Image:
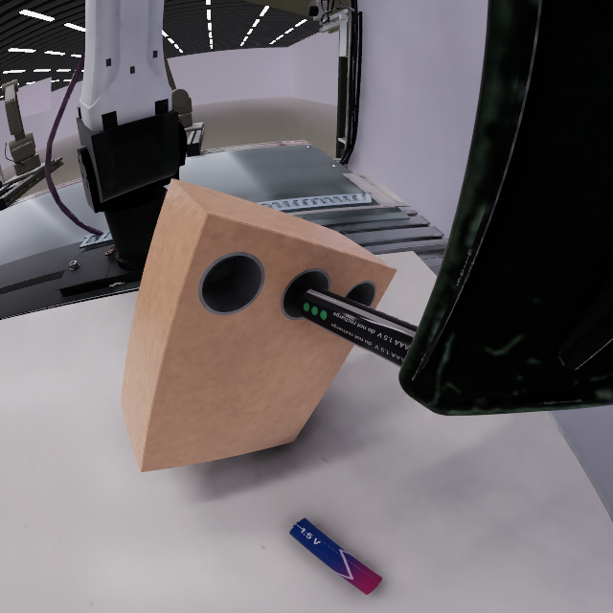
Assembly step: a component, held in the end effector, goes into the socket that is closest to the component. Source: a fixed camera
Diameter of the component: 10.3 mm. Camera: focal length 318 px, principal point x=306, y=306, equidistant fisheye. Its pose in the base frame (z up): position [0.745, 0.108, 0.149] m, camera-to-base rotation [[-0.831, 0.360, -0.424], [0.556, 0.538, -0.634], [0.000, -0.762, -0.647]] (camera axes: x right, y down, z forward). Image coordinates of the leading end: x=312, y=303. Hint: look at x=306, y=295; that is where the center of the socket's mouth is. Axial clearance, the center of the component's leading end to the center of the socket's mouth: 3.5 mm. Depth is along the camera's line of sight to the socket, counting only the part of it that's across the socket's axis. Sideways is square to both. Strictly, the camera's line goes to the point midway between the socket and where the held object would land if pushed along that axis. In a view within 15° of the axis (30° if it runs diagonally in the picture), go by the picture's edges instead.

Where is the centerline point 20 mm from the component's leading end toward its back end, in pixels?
x=363, y=326
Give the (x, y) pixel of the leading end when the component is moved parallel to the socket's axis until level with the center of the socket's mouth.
x=305, y=297
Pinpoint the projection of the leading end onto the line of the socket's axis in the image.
x=313, y=301
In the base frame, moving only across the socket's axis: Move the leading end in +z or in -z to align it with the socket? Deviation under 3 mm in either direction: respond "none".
none
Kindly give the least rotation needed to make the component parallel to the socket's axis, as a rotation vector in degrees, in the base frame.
[-13, 0, -7]
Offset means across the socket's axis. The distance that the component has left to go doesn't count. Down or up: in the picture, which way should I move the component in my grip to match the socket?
up
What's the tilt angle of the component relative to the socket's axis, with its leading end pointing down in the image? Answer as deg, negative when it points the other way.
13
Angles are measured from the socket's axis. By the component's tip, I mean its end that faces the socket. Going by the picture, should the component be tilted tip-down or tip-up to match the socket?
tip-up
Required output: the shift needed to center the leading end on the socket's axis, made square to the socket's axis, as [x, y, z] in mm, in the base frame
[-0.5, 0.0, 0.5]
